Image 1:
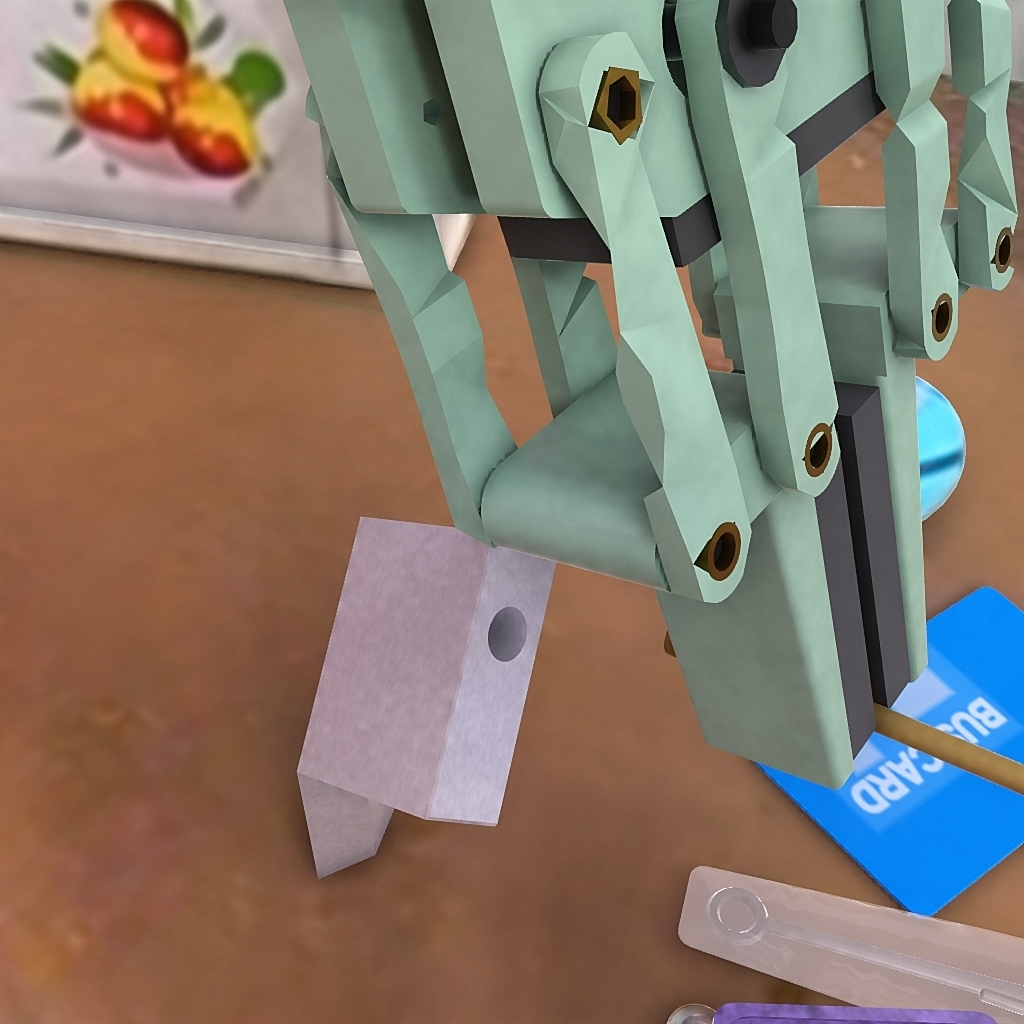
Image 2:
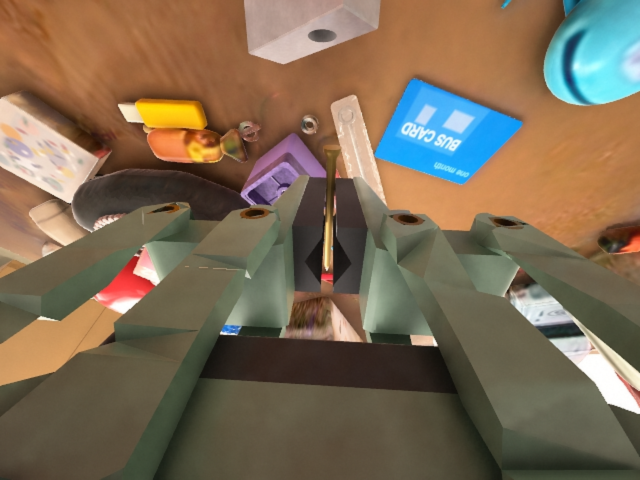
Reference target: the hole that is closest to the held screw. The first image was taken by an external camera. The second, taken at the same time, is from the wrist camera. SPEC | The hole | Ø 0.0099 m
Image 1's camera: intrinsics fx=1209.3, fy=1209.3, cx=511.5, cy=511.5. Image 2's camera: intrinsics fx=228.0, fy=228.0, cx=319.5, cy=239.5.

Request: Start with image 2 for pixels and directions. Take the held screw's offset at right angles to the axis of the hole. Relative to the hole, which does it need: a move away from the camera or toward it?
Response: away
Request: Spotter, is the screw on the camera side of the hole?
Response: Yes
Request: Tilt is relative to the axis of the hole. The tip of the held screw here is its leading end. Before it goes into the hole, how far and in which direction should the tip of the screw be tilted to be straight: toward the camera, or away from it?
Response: 16° away from the camera
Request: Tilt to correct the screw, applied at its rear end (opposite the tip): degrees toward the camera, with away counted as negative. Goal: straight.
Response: 16°
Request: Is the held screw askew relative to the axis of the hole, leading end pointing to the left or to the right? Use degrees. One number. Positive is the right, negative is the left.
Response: +1
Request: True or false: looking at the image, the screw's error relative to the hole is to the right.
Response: True
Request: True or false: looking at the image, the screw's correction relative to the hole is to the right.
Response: False
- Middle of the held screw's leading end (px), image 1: [676, 633]
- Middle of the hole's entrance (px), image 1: [507, 634]
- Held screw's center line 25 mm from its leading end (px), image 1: [820, 694]
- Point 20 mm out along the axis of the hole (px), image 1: [593, 651]
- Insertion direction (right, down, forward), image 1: [-0.72, -0.07, 0.69]
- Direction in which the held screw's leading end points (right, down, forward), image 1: [-0.77, -0.30, 0.56]
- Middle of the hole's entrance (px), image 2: [322, 36]
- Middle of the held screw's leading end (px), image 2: [332, 147]
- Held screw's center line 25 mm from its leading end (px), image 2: [329, 204]
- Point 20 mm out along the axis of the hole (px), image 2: [321, 103]
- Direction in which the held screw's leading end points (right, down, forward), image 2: [0.01, -0.79, -0.61]
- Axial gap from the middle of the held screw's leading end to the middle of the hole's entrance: 35.1 mm
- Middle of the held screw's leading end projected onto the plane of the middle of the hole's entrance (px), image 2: [335, 32]
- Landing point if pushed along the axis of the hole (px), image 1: [517, 605]
